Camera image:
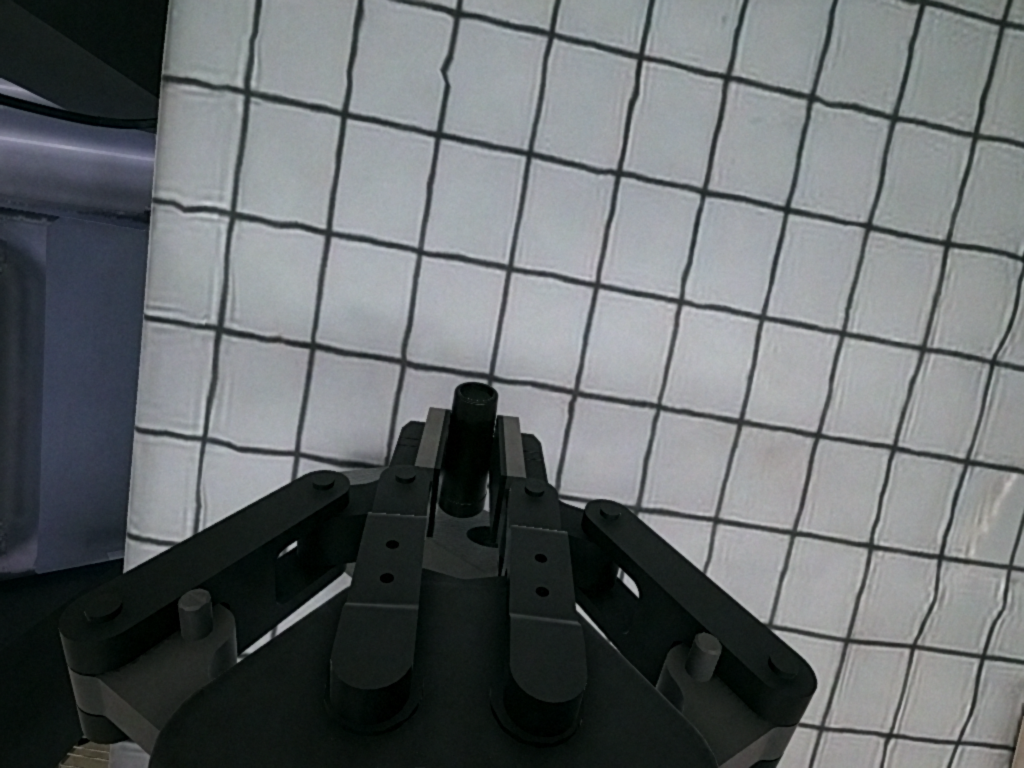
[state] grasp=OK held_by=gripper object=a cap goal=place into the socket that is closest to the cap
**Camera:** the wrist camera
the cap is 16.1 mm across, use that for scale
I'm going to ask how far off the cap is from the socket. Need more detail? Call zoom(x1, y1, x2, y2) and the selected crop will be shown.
zoom(320, 350, 610, 640)
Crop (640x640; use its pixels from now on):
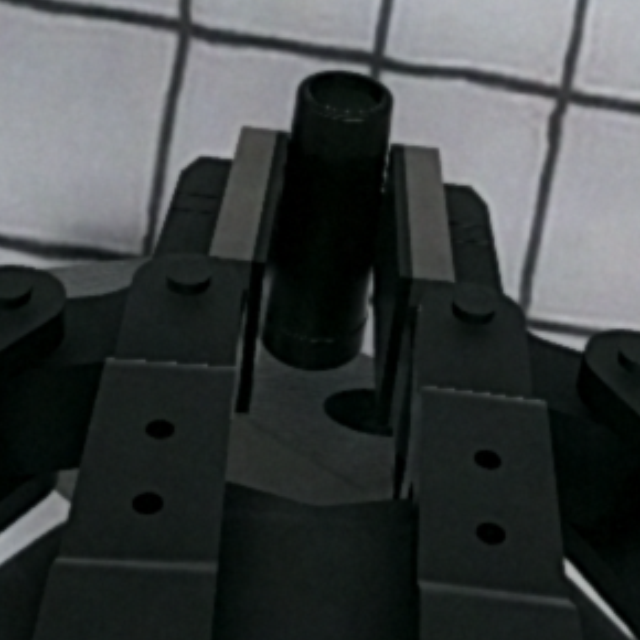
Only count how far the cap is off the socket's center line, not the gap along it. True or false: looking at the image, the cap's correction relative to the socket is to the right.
True
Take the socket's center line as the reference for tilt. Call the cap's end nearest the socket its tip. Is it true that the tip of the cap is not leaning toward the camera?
Yes
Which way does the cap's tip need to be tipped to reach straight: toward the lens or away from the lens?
Toward the lens, by 21°.
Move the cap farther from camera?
No
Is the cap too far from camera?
Yes
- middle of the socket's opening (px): (382, 411)
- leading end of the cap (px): (311, 337)
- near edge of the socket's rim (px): (381, 436)
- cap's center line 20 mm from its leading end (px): (326, 231)
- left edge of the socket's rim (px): (322, 404)
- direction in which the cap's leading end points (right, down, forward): [-0.15, 0.87, 0.46]
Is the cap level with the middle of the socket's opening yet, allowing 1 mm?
no
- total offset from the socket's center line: 14.3 mm
